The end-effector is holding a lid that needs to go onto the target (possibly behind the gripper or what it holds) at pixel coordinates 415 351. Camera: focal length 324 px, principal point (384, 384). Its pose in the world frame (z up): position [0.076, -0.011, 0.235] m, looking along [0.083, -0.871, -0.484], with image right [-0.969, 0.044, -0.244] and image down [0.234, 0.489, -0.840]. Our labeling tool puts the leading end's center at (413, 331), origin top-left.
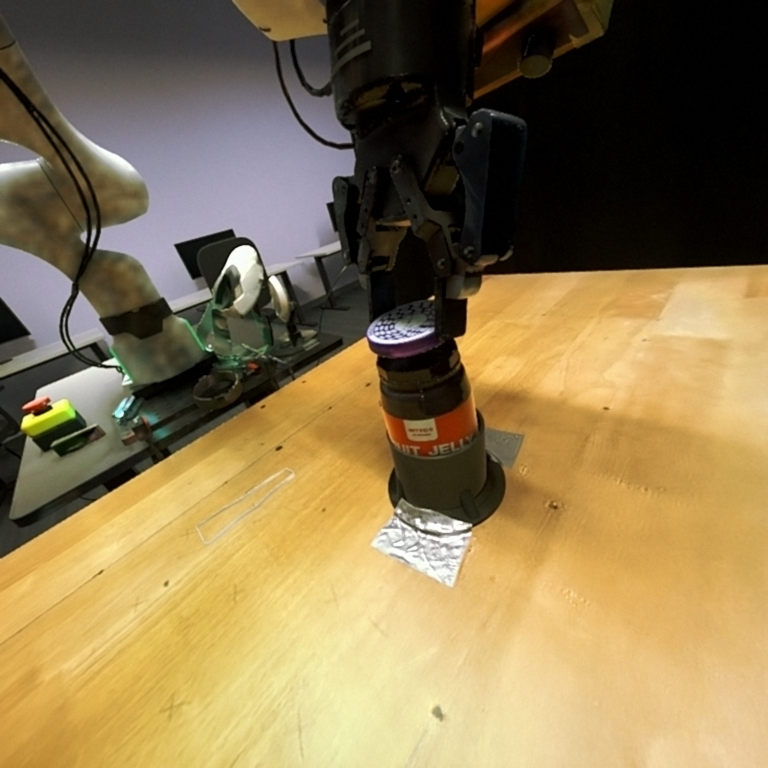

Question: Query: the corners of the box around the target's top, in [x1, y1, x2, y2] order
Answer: [376, 334, 457, 372]
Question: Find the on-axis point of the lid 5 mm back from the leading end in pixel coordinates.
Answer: (411, 325)
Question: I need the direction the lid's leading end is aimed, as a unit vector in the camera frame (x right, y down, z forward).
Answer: [0.31, 0.79, 0.52]
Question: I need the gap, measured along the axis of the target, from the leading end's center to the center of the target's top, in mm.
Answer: 14.5
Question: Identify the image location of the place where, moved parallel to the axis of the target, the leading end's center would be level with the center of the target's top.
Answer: (417, 349)
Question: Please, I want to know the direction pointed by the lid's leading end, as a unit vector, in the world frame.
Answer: [-0.07, -0.06, -1.00]
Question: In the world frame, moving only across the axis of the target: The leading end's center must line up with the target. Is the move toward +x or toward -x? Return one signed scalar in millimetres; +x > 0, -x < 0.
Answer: 1.5
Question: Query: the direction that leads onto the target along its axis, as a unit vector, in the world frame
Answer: [0.00, 0.00, -1.00]
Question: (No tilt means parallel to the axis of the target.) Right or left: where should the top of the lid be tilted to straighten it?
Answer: right
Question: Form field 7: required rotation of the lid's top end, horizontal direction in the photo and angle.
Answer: Right, 3.9°
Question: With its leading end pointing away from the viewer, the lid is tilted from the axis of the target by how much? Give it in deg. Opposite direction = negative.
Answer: 3.4
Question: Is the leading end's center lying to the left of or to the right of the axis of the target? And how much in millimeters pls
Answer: 1.3 mm right
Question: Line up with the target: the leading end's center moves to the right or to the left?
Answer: left
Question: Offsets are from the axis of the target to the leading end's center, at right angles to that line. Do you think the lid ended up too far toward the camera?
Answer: No
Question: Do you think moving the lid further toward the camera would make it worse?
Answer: No
